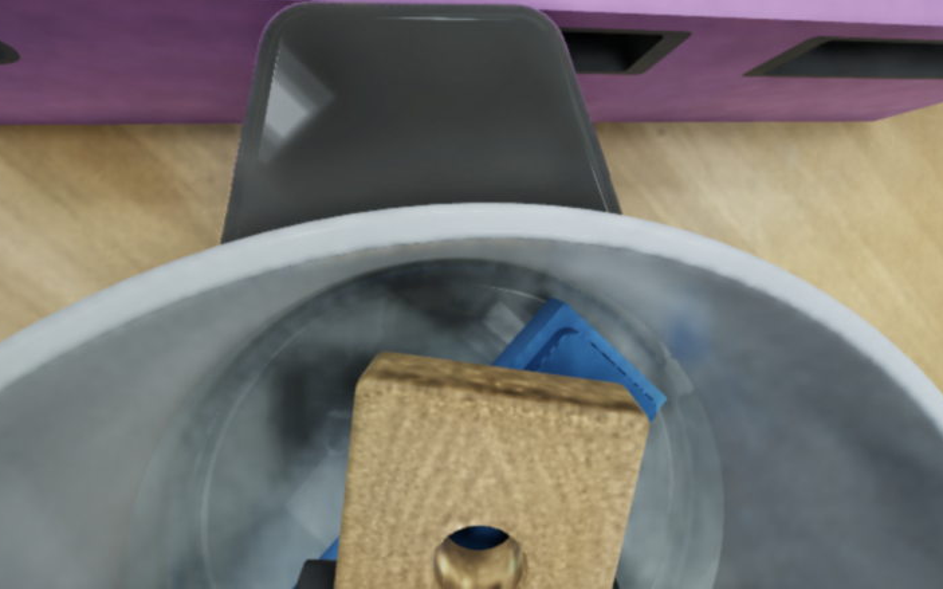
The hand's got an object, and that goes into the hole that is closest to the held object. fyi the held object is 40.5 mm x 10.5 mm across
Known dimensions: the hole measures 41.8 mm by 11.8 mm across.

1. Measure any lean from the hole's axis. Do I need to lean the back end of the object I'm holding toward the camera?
Yes.
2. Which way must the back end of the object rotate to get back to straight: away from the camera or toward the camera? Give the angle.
Toward the camera, 5°
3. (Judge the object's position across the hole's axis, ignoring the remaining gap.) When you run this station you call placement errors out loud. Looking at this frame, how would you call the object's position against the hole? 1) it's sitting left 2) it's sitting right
1
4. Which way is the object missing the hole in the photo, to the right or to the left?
It's missing it to the left.
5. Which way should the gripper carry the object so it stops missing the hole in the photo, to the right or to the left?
It should carry it to the right.
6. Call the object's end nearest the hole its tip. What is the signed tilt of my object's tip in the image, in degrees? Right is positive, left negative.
12°
